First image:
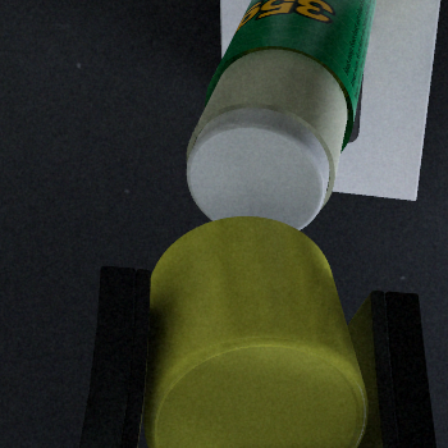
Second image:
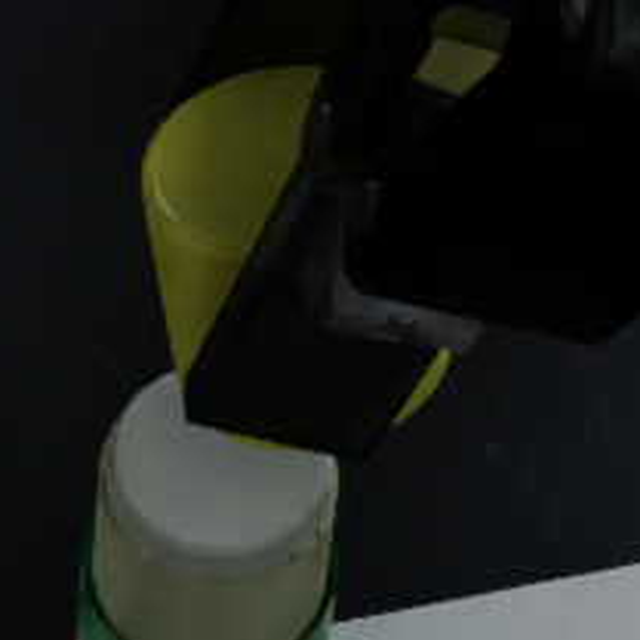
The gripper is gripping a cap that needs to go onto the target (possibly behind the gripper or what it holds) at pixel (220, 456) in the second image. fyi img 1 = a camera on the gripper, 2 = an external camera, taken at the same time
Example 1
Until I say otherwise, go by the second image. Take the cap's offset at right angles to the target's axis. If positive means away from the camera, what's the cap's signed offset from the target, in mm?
+5 mm

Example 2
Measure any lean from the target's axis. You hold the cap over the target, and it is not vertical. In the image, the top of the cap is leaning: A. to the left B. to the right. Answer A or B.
A

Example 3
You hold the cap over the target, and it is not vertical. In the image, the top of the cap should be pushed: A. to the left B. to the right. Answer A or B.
B

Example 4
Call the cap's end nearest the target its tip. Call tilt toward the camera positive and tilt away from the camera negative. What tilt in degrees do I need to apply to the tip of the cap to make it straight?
-13°

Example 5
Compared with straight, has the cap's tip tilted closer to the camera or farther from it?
Closer to the camera.

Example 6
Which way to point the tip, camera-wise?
Away from the camera.

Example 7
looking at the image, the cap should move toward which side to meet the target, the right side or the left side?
the left side
